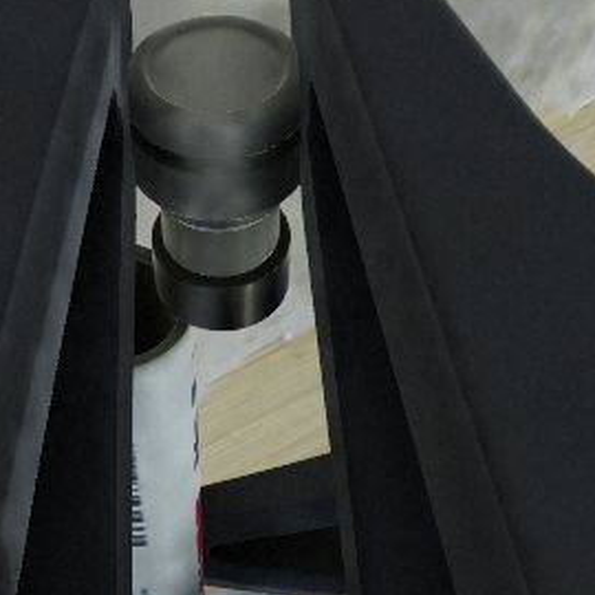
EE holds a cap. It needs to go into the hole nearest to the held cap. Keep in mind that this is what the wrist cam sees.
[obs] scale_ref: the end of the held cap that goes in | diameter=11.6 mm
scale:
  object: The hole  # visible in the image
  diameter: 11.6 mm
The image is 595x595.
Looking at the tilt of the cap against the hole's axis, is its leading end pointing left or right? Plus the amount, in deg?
right, 1°

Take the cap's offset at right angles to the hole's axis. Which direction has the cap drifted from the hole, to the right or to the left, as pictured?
It has drifted to the right.

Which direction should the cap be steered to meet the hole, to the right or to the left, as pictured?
It should be steered to the left.
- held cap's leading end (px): [222, 280]
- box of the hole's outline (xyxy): [44, 251, 180, 358]
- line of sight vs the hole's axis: 37°
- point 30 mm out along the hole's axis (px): [84, 39]
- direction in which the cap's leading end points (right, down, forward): [-0.02, 0.79, 0.61]
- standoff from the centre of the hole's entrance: 3 mm
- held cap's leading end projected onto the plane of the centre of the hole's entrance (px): [222, 300]
